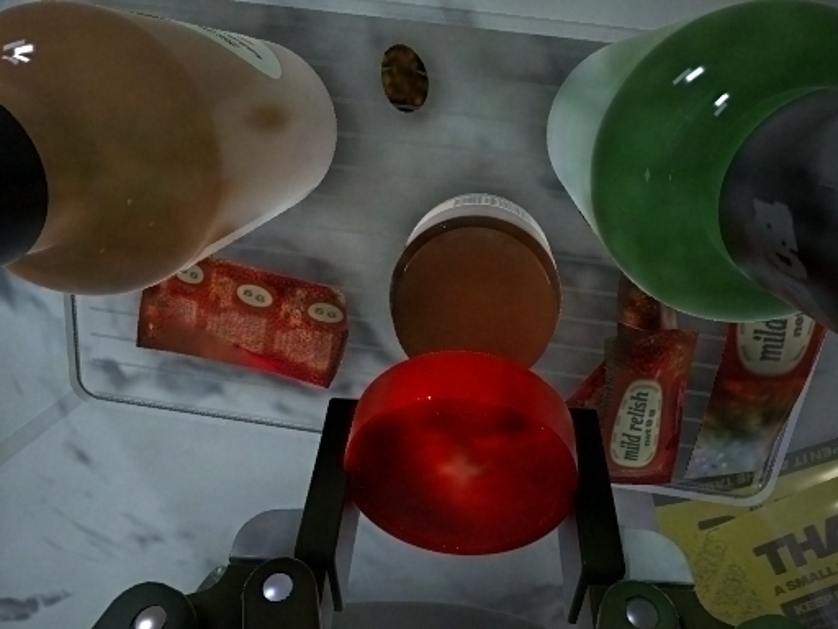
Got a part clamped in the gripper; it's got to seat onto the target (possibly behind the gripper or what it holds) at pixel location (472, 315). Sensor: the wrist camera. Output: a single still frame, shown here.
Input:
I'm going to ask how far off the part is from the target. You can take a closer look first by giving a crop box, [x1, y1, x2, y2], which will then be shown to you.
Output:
[140, 80, 660, 600]
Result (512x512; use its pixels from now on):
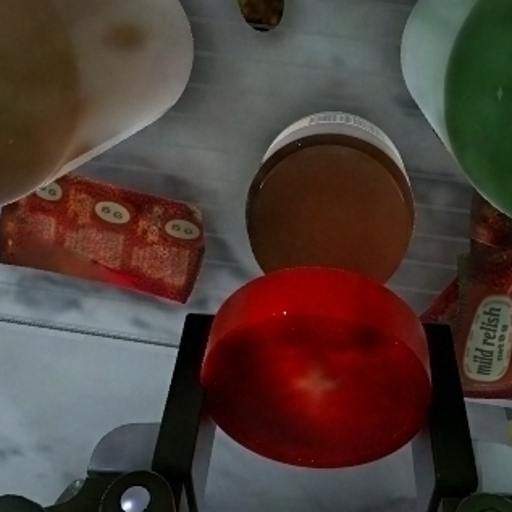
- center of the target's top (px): (327, 231)
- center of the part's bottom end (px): (317, 351)
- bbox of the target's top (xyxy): [249, 153, 409, 304]
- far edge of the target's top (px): (320, 304)
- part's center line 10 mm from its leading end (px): (314, 388)
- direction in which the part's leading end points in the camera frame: [0.11, -0.57, 0.81]
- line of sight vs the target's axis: 19°
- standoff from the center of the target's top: 34 mm
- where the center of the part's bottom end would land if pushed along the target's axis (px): (323, 284)

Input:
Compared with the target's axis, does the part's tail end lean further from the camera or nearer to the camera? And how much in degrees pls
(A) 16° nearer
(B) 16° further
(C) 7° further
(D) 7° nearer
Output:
B

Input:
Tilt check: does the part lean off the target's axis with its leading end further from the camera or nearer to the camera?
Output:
nearer

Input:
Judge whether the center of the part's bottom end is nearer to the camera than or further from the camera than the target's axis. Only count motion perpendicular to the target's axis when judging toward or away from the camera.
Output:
further

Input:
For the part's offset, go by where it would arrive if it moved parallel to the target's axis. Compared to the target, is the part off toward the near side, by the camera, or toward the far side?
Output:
Toward the far side, 14 mm.

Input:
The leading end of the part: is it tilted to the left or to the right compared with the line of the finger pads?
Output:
right
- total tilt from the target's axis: 16°
